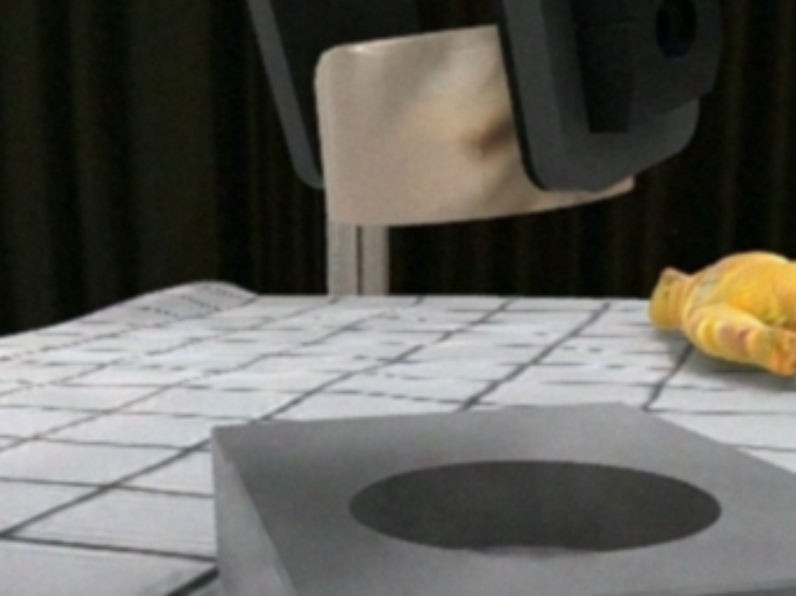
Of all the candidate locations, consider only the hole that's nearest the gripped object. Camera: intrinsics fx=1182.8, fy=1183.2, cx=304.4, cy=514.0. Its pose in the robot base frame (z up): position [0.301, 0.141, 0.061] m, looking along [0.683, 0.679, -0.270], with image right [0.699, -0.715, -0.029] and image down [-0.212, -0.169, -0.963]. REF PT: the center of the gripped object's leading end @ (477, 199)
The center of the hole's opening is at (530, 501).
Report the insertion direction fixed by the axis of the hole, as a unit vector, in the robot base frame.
[0.00, 0.00, -1.00]
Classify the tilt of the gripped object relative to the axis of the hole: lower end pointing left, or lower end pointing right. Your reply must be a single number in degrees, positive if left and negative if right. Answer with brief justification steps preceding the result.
Lower end at (477, 199)
20 mm back along its center line: (467, 32)
If it were straight, that would be at (479, 32)
The difference has a component of 12.2 px left
At about 8.22 px/mm, that's 12.2 / 8.22 = 1.5 mm
Its tail end leans asin(1.5 / 20) = 4° that way, so its lower end points right
So: -4
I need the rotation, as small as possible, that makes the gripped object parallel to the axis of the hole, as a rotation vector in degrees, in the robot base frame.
[0, 7, 0]
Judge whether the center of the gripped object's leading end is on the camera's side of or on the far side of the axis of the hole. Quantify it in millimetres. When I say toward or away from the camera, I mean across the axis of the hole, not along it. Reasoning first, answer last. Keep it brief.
Lower end at (477, 199), hole at (530, 501)
Gap along the axis ≈ 34.2 mm
Pushed straight in, it lands at (475, 459)
Its miss has a component of 40.9 px away from the camera
Scale that way ≈ 1.91 px/mm
Offset = 40.9 / 1.91 = 21.4 mm
So: far side, 21.4 mm
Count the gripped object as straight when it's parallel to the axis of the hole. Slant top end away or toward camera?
away
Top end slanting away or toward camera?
toward
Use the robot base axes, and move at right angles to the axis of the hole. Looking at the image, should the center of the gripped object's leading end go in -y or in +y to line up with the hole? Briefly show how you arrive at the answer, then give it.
Move right ≈ 6.9 mm, along [0.57, -0.82, 0.00]
Move away from the camera ≈ -21.4 mm, along [0.82, 0.57, 0.00]
y: 6.9 × -0.82 + -21.4 × 0.57 = -17.9 mm
So: -y
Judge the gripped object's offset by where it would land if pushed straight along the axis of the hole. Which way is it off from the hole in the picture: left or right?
Left
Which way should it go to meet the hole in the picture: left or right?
Right
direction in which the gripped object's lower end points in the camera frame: [0.12, 0.93, 0.35]
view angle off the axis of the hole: 75°
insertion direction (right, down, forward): [0.03, 0.96, 0.27]
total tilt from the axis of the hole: 7°
